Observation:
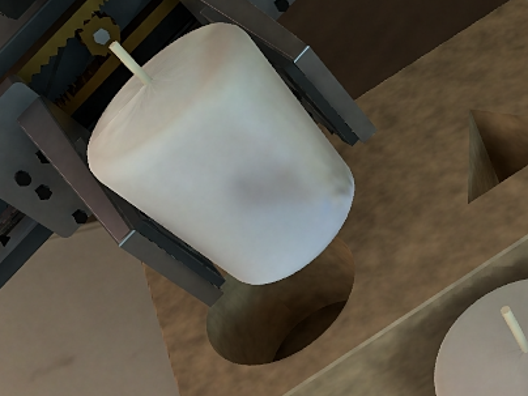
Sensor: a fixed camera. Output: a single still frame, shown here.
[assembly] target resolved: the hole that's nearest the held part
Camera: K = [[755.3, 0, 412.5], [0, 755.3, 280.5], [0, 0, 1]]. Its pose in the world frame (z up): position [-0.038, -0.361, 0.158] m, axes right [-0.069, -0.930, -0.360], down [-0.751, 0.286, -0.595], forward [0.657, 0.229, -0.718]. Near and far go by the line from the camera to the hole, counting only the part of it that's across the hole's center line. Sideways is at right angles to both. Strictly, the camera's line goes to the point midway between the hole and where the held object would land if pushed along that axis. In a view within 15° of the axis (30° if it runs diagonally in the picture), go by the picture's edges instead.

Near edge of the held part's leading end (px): [321, 257]
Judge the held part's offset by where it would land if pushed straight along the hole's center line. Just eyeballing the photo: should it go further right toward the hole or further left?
It should go further left.
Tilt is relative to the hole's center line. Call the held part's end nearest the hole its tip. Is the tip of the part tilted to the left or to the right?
The tip is tilted to the right.
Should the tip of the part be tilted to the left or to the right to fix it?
The tip should be tilted to the left.
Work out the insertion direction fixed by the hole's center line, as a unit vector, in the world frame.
[0.00, 0.00, -1.00]
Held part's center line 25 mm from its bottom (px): [213, 145]
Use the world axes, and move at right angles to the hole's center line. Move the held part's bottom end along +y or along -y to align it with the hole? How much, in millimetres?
11.5 mm +y
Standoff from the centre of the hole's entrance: 14.8 mm
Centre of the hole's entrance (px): [279, 293]
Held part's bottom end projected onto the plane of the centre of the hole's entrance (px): [324, 265]
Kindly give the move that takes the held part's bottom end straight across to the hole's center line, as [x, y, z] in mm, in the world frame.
[-4.2, 11.5, 0.0]
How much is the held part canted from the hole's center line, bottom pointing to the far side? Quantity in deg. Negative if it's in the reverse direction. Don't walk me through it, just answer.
-7
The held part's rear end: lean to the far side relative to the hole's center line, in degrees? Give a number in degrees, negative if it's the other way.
7
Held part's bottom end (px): [294, 223]
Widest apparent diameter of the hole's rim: 168 px
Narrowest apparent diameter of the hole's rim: 109 px
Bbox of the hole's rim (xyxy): [206, 229, 354, 365]
